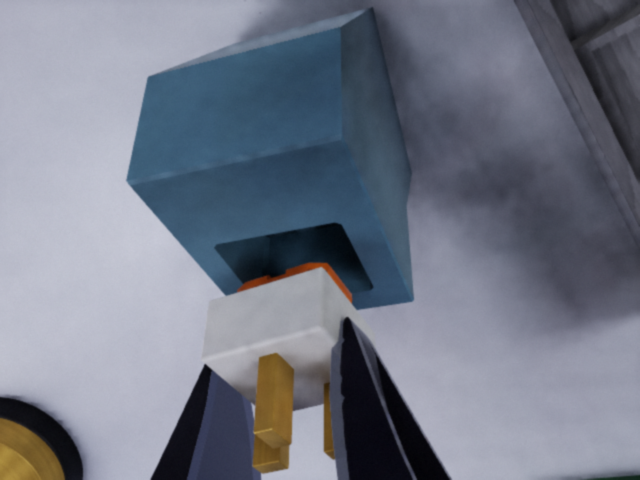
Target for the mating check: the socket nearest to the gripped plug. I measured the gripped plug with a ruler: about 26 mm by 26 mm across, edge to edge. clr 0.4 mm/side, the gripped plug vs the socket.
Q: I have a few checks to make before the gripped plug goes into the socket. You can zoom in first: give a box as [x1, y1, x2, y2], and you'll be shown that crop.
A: [160, 120, 510, 470]
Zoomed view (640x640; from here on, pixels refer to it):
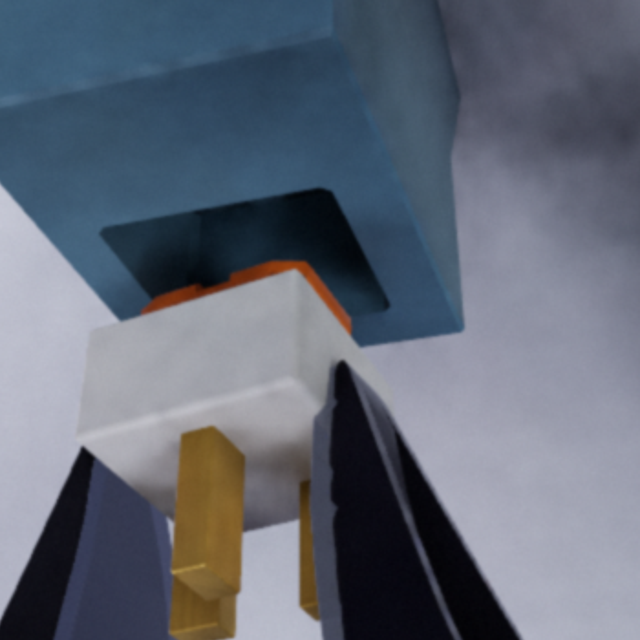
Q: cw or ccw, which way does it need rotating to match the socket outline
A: cw
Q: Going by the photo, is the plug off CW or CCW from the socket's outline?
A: It's off 8° CCW.
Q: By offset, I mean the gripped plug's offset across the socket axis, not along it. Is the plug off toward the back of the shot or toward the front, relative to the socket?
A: Toward the back
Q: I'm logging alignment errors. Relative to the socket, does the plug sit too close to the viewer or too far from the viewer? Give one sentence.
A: It sits too far from the viewer.
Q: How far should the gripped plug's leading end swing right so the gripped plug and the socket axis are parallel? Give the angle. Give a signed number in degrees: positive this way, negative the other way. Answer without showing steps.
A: 0
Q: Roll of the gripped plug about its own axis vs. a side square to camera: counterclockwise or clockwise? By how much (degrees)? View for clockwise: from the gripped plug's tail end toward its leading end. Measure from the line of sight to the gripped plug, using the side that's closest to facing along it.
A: Counterclockwise, 29 deg
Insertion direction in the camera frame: [0.01, -0.83, 0.56]
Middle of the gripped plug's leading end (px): (246, 313)
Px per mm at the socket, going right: 8.7
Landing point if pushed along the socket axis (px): (247, 286)
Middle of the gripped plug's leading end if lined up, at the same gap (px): (250, 297)
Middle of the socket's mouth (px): (251, 271)
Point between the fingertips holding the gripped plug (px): (243, 415)
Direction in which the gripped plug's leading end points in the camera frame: [0.01, -0.76, 0.65]
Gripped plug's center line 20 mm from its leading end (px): (241, 465)
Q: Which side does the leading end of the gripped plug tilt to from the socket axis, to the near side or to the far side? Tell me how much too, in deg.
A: Far side, 6 deg
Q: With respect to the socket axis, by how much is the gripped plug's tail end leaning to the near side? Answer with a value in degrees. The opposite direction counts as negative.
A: 6
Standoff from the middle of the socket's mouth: 3.5 mm
